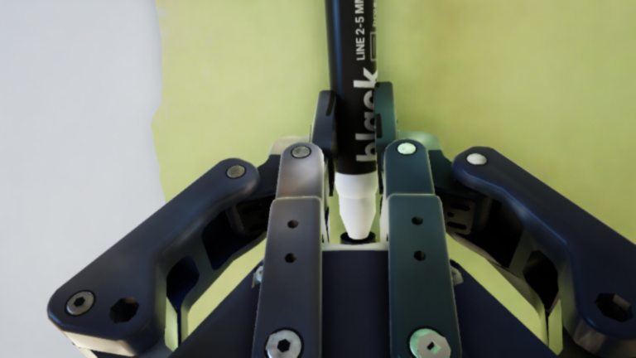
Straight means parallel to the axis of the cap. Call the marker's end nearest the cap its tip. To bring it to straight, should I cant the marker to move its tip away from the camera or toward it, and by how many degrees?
Tip toward the camera, 5°
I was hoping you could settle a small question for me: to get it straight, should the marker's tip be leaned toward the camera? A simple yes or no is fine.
Yes
